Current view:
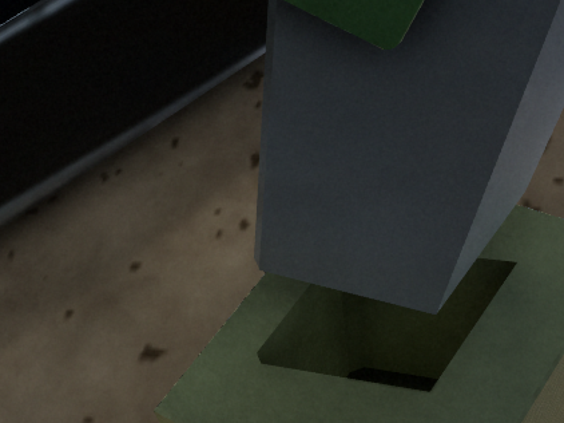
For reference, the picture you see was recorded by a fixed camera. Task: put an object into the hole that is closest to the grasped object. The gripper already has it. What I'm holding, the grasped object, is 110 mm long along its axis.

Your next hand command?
Tilt the object's upper end 11 degrees left and 4 degrees away from the camera, pivoting on its bottom. Move the object 1.4 mm left and 3.4 mm toward the camera. Then guide it straight in.
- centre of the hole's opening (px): [383, 310]
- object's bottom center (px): [389, 227]
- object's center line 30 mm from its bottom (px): [431, 68]
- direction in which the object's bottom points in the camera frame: [0.06, 0.50, 0.87]
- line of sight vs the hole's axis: 38 degrees
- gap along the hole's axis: 16.6 mm
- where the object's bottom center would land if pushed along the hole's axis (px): [391, 294]
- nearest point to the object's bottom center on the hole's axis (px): [380, 244]
